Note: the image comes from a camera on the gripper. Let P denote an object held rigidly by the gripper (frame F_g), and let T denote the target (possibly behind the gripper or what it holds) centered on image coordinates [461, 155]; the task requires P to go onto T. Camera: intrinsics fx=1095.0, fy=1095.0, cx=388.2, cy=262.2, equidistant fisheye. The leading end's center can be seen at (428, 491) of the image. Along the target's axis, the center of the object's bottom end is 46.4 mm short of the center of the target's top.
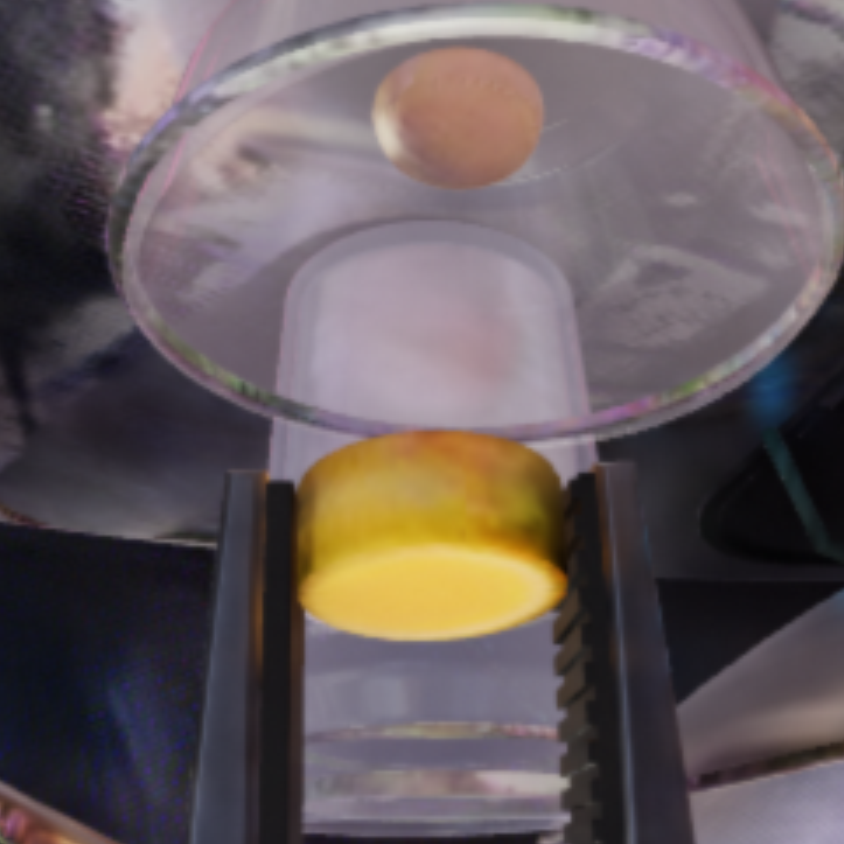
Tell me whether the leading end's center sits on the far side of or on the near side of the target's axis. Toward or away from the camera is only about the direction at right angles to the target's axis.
far side
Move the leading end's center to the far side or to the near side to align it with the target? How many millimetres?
near side, 7 mm
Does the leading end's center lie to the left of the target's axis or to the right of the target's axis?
left
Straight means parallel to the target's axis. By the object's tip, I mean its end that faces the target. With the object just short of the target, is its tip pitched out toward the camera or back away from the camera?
Back away from the camera
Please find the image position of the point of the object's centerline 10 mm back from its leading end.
(429, 566)
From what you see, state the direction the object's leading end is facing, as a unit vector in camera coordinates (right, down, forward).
[0.01, -0.77, 0.63]
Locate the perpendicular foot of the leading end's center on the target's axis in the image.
(470, 467)
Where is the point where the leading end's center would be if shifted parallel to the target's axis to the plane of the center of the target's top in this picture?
(427, 187)
